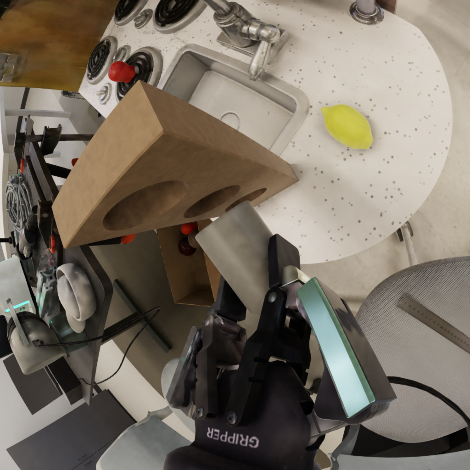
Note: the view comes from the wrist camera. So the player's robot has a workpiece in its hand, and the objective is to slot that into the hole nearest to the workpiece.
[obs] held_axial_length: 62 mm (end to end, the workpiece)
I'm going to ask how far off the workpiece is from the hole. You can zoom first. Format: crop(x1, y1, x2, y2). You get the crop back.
crop(110, 140, 290, 320)
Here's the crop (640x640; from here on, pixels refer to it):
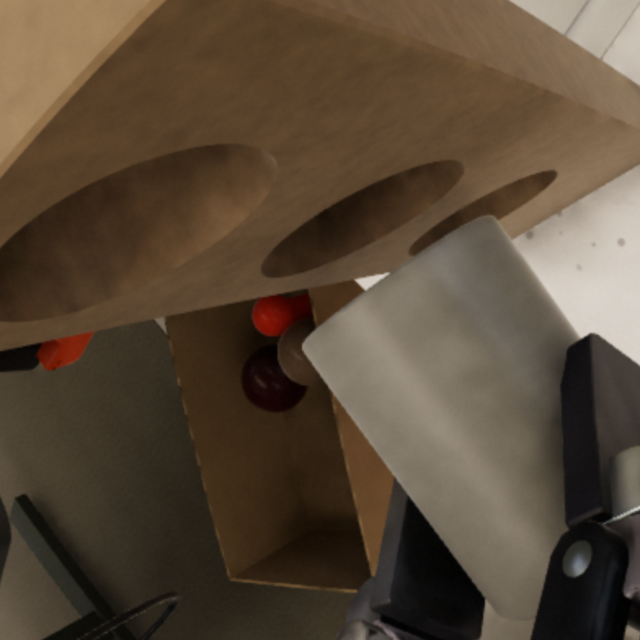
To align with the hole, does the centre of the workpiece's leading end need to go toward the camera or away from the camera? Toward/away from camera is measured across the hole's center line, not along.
Away
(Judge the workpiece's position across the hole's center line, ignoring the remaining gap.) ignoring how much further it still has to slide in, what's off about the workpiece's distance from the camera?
it's too close
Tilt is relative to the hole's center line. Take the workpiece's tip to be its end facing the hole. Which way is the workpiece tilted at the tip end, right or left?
Left
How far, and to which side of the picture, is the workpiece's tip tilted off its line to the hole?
8° to the left
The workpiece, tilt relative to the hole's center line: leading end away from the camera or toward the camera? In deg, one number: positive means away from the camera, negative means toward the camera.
-4
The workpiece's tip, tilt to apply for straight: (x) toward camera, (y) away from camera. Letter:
y
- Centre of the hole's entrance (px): (363, 221)
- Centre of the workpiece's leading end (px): (394, 279)
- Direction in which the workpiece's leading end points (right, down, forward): [-0.58, -0.81, -0.01]
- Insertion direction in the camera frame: [-0.47, -0.88, 0.06]
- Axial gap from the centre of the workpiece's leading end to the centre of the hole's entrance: 0.0136 m
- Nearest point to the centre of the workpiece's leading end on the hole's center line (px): (396, 283)
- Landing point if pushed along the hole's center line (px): (361, 214)
